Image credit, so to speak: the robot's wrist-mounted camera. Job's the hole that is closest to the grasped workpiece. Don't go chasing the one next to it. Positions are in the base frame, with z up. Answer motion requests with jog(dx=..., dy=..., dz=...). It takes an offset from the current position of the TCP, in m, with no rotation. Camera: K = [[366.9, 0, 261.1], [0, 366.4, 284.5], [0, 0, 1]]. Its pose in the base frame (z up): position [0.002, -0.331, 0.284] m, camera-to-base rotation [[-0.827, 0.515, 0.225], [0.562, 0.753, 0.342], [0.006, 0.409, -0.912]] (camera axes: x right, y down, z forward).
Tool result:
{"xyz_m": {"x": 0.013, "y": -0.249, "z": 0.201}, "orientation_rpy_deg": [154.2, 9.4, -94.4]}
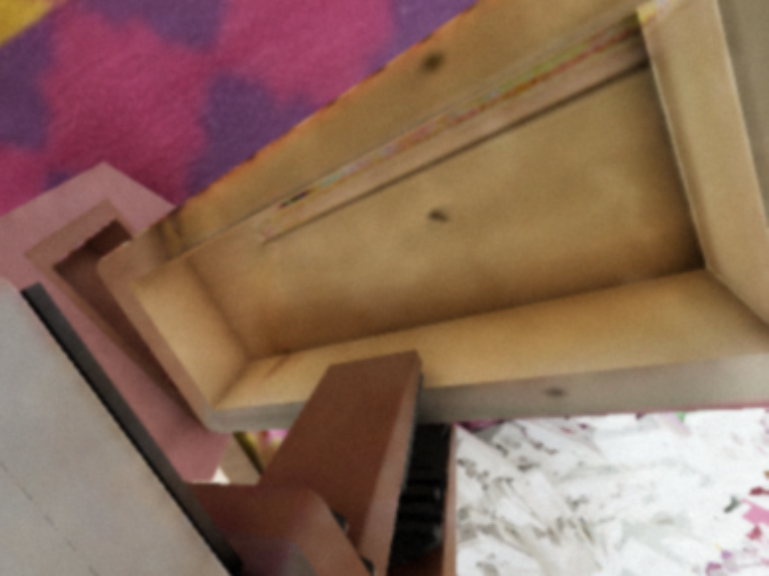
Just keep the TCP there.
jog(dx=0.000, dy=0.000, dz=0.000)
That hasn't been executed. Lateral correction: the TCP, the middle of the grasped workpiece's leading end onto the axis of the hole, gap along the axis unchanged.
jog(dx=-0.002, dy=-0.009, dz=-0.004)
